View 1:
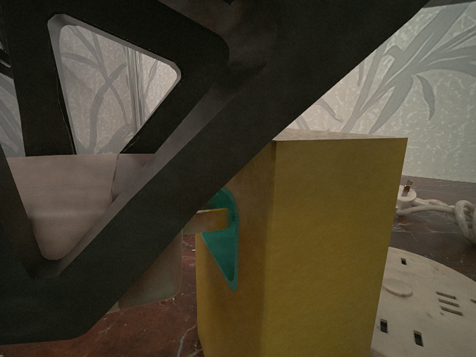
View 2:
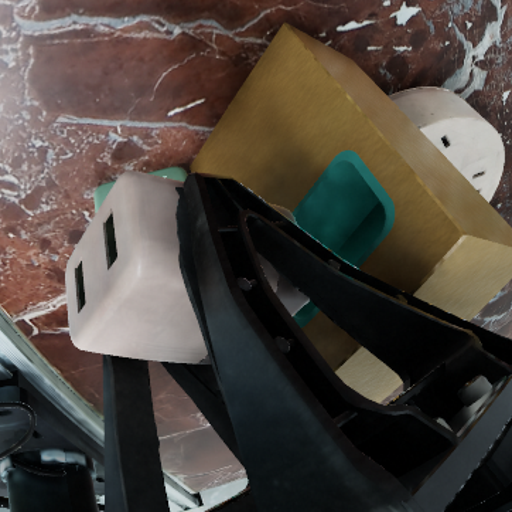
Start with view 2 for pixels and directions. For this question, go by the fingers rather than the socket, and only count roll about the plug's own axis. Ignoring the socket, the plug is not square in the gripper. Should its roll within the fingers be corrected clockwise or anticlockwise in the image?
Anticlockwise
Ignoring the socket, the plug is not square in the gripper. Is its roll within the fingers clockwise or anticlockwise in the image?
Clockwise
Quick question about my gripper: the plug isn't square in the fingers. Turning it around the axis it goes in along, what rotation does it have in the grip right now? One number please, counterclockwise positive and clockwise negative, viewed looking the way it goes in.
-2°
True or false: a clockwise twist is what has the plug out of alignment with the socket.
True
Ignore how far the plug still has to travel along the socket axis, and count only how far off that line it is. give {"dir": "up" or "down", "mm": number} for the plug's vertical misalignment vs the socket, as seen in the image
{"dir": "down", "mm": 15.6}
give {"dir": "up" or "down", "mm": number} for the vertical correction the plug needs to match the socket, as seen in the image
{"dir": "up", "mm": 15.6}
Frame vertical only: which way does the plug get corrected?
Toward the top
